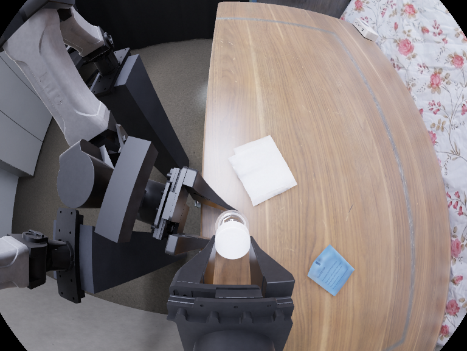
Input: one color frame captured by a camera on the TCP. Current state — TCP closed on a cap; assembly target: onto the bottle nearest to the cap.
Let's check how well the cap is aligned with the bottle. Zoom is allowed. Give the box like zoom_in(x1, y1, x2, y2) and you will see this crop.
zoom_in(180, 180, 280, 280)
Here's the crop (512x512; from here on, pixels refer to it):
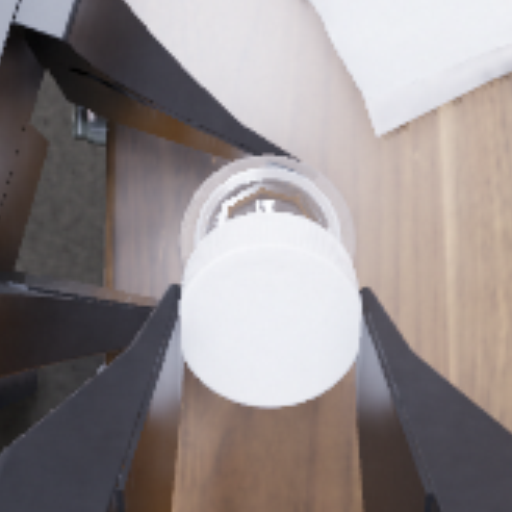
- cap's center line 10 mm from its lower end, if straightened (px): (270, 292)
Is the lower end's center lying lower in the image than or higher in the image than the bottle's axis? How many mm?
12.9 mm lower
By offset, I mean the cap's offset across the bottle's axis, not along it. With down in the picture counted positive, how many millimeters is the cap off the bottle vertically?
12.9 mm
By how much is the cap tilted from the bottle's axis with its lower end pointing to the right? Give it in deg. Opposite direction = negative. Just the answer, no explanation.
0
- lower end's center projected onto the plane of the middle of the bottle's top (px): (268, 290)
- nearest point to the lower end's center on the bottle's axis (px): (269, 232)
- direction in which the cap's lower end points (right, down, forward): [-0.01, -0.11, 0.99]
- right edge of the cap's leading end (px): (356, 291)
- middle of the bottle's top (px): (268, 236)
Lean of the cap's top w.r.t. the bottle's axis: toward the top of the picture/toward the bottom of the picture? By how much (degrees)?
24° down
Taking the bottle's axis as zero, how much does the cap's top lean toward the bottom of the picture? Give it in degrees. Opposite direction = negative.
24
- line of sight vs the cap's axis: 25°
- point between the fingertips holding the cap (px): (275, 312)
